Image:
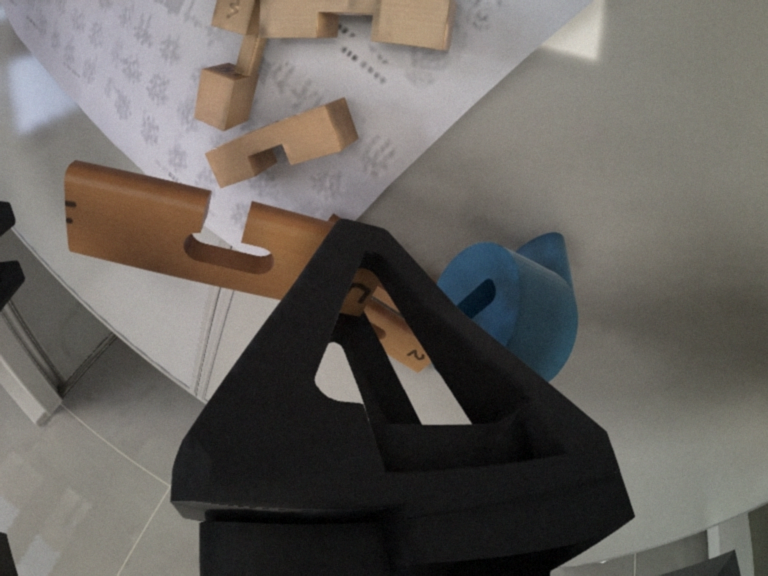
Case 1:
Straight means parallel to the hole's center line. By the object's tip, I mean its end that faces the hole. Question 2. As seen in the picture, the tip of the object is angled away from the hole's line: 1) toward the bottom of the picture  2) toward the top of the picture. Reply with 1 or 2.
2
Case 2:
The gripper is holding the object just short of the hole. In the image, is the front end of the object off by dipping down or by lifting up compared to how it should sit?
up
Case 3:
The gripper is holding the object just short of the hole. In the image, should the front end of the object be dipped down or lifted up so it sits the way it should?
down
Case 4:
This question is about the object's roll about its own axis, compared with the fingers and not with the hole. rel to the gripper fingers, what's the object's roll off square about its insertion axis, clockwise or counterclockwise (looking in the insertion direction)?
counterclockwise
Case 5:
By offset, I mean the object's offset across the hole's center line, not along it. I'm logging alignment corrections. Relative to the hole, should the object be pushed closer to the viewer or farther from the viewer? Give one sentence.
It should be pushed closer to the viewer.
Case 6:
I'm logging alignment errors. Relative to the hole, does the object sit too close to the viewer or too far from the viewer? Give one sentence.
It sits too far from the viewer.
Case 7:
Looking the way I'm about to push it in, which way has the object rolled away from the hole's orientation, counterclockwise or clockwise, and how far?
Counterclockwise, 11°.
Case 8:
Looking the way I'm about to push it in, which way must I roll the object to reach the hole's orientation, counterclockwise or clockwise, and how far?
Clockwise, 11°.
